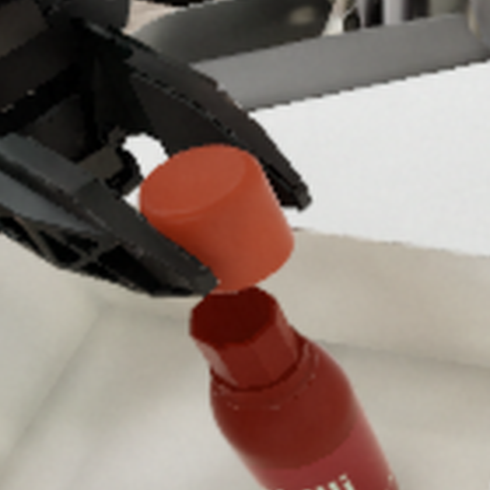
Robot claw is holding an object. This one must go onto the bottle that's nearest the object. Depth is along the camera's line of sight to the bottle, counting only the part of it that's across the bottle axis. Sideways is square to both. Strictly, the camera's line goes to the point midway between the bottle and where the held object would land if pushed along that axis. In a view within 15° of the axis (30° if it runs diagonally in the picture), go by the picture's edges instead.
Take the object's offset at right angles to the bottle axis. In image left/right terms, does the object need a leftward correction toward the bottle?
Yes

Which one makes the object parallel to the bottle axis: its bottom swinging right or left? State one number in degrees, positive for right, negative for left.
-1.2

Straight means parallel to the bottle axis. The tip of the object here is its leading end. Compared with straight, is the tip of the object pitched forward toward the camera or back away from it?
The tip is pitched forward toward the camera.

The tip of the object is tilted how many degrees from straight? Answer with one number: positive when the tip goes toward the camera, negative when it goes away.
+5.8°

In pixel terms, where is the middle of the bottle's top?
[233, 316]

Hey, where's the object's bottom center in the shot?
[238, 253]

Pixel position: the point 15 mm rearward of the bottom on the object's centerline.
[207, 199]

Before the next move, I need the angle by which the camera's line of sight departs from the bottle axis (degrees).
50.8 degrees

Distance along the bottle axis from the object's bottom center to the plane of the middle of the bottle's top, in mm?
16.8 mm

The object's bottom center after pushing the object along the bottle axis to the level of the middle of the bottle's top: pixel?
[265, 304]

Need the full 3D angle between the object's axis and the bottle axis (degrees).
5.9 degrees
